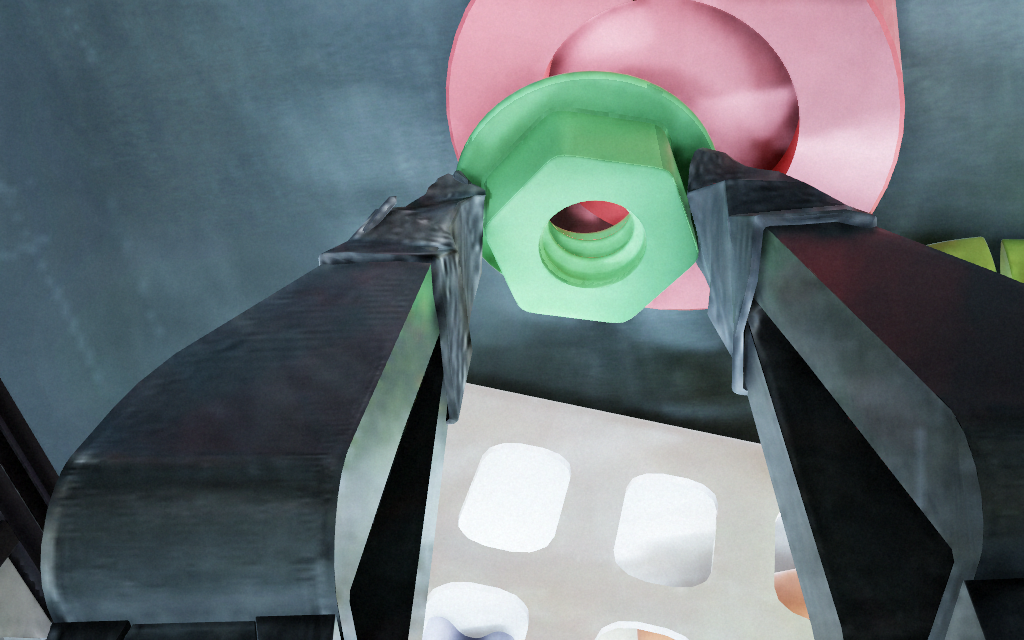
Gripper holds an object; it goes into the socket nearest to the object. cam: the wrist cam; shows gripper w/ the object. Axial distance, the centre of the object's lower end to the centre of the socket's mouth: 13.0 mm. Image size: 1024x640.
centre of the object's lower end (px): (586, 186)
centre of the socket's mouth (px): (664, 125)
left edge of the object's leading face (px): (456, 164)
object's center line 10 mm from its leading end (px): (591, 230)
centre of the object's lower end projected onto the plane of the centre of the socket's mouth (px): (602, 141)
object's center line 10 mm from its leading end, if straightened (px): (572, 225)
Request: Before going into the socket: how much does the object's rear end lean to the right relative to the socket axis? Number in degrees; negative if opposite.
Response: 13.9
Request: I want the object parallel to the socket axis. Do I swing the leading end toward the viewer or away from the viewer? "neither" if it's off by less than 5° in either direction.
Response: neither
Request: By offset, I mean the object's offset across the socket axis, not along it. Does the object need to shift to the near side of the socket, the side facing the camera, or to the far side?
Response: near
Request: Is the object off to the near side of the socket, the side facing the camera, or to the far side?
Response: far
